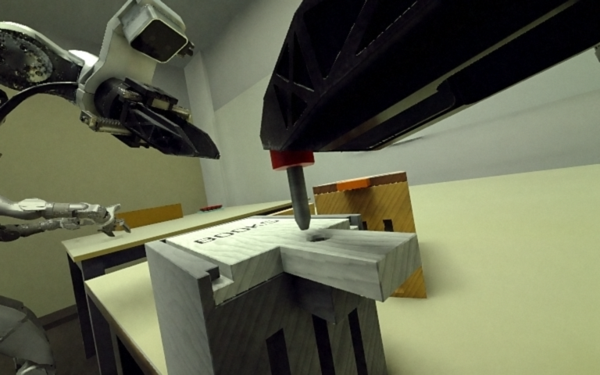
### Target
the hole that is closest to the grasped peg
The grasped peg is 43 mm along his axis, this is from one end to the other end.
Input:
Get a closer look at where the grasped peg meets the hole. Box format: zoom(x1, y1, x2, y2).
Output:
zoom(260, 150, 380, 270)
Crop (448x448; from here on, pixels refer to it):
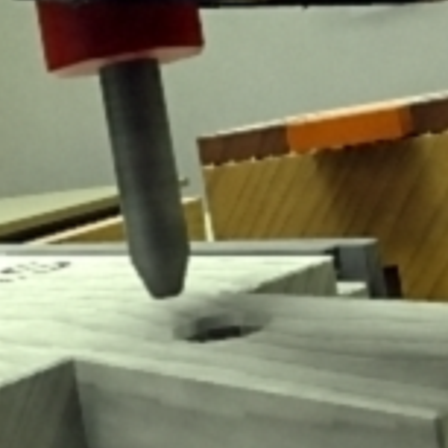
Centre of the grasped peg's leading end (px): (167, 296)
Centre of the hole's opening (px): (222, 326)
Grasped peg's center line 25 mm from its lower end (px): (124, 43)
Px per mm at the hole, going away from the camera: 2.8
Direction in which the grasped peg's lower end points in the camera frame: [0.17, 0.99, -0.02]
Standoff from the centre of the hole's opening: 2.3 mm
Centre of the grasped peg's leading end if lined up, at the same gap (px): (218, 301)
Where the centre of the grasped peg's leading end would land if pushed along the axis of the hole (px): (171, 319)
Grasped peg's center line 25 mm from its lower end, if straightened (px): (123, 42)

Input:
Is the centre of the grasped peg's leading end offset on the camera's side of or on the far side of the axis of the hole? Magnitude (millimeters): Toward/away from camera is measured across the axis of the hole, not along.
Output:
Far side, 5.7 mm

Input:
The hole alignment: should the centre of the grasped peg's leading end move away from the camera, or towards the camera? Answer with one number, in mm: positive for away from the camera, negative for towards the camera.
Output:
-5.7

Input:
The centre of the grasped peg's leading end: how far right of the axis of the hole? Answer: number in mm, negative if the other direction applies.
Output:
-4.6

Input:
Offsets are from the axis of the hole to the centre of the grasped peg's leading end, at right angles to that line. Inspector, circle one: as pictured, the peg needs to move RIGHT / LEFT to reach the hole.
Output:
Right
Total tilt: 1°
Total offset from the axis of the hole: 7.3 mm
